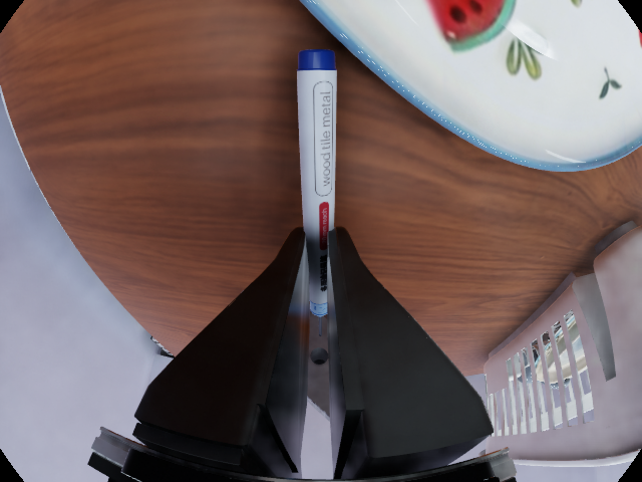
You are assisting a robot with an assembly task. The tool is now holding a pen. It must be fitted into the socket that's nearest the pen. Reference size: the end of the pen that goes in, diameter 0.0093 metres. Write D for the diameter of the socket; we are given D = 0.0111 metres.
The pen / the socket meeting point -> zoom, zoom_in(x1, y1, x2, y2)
zoom_in(260, 280, 370, 390)
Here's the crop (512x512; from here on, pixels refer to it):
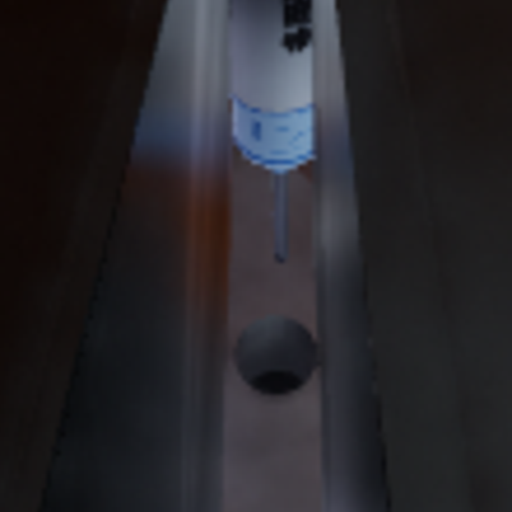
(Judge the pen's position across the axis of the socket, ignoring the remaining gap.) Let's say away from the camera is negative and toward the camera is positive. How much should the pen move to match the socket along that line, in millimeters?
+4 mm
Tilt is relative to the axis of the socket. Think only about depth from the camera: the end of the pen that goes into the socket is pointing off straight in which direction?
Toward the camera
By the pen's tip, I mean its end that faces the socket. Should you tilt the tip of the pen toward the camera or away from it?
away
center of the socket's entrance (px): (276, 354)
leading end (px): (281, 259)
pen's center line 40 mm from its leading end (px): (277, 19)
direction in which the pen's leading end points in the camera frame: [0.01, 0.80, 0.59]
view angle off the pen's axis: 33°
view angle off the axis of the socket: 16°
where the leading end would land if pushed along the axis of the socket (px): (282, 327)
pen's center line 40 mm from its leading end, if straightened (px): (280, 97)
